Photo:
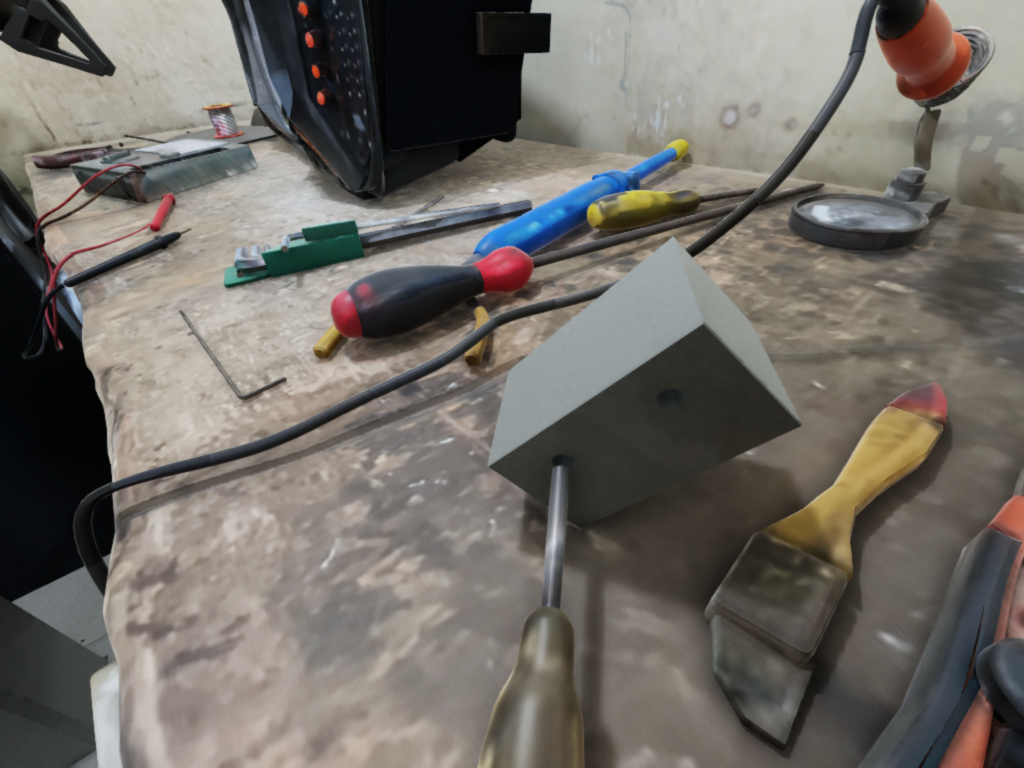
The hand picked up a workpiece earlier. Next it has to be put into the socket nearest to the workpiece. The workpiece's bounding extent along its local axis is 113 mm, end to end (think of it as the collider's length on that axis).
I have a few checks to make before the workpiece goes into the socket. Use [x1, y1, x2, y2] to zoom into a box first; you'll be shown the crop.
[480, 420, 630, 570]
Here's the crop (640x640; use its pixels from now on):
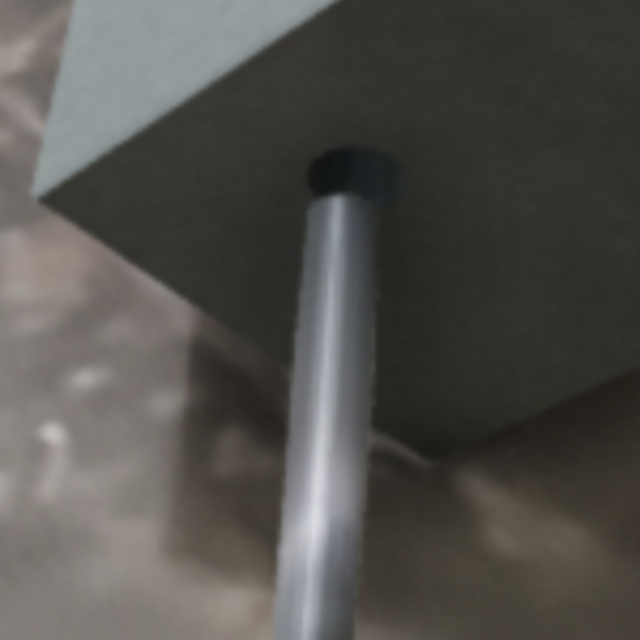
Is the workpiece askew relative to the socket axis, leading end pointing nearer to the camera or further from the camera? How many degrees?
5 deg nearer
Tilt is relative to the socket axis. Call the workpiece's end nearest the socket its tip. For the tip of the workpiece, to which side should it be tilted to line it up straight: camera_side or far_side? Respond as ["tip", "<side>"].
["tip", "far_side"]
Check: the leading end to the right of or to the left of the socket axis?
left
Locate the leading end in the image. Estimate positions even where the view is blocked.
(343, 205)
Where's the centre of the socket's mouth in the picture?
(355, 179)
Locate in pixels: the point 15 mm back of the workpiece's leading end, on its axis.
(331, 416)
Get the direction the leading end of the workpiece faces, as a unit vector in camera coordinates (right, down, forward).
[0.12, -0.70, 0.71]
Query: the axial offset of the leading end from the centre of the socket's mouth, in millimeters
3
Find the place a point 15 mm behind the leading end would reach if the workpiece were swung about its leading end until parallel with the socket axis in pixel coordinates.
(330, 405)
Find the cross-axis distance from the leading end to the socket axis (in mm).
1
